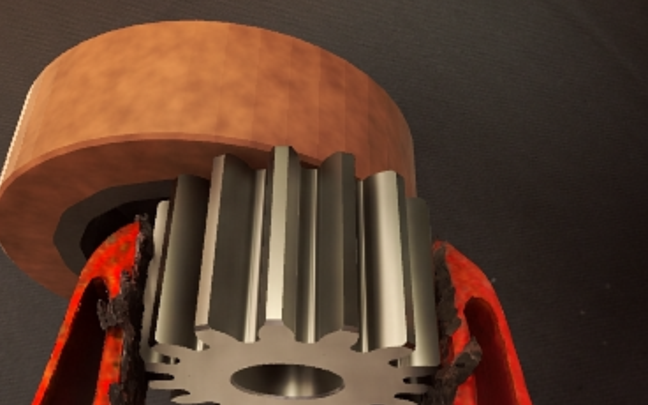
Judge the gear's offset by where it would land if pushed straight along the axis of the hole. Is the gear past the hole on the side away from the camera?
No
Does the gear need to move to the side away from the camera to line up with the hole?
Yes
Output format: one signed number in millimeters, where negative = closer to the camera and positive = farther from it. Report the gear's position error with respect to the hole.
-17
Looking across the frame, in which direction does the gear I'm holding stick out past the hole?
To the right.
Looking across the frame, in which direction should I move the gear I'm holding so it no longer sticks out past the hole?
To the left.
